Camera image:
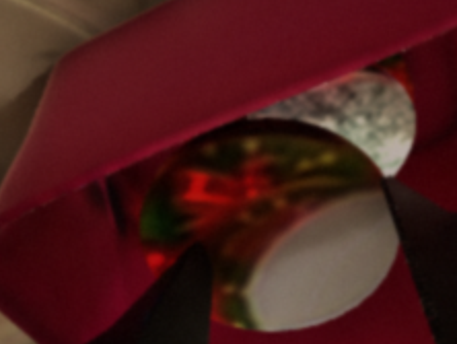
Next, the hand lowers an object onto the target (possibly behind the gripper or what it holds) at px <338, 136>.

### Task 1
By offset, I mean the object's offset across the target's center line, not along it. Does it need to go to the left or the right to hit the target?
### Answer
right

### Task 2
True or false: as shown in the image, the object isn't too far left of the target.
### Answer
False

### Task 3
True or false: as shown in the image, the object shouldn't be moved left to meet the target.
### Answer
True

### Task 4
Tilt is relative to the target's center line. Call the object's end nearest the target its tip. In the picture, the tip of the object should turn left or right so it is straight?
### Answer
left

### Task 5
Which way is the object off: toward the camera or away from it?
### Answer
Toward the camera, 9.6 mm.

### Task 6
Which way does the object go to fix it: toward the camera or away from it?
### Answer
Away from the camera, 9.6 mm.

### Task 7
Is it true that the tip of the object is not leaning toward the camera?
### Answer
Yes

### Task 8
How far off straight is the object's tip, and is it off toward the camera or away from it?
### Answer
10°, away from the camera

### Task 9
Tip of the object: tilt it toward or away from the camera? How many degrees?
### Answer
Toward, 10°
